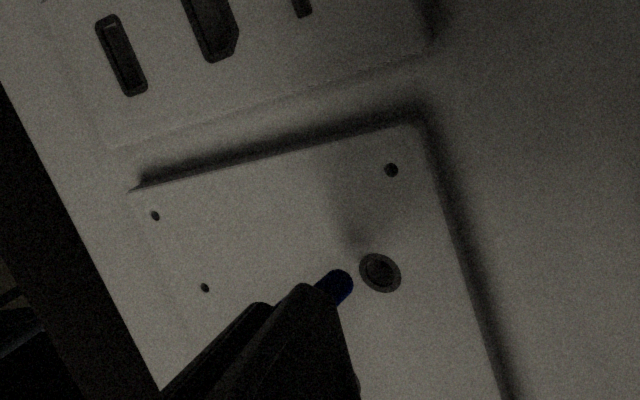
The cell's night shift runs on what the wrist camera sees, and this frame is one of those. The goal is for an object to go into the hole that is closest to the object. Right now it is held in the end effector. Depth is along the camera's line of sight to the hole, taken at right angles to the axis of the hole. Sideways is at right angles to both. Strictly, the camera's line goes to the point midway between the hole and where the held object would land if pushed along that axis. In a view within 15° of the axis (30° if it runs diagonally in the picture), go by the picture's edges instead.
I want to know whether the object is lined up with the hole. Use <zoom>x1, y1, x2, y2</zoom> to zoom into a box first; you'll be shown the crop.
<zoom>290, 190, 440, 340</zoom>
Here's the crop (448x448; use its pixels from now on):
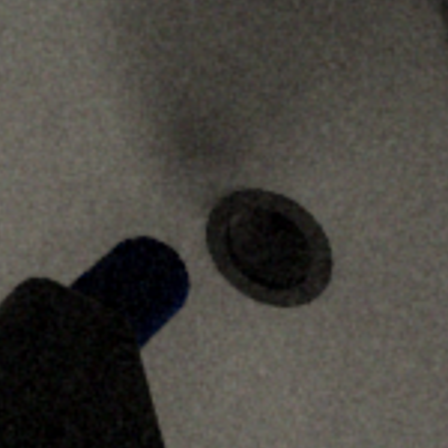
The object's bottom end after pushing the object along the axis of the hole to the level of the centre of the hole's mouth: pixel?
(188, 227)
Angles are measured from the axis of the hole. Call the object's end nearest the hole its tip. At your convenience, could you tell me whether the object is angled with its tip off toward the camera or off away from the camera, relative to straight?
Away
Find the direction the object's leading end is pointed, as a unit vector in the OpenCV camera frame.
[0.41, -0.22, 0.89]
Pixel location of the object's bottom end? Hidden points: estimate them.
(148, 276)
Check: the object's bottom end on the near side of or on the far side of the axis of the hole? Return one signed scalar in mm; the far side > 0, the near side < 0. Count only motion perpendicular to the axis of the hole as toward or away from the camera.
3.9
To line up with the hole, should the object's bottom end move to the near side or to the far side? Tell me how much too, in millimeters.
near side, 3.9 mm
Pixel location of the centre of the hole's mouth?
(268, 249)
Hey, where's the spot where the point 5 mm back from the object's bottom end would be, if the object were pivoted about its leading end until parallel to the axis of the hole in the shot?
(124, 306)
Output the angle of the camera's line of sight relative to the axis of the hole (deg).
39 degrees
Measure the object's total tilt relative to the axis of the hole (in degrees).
12 degrees
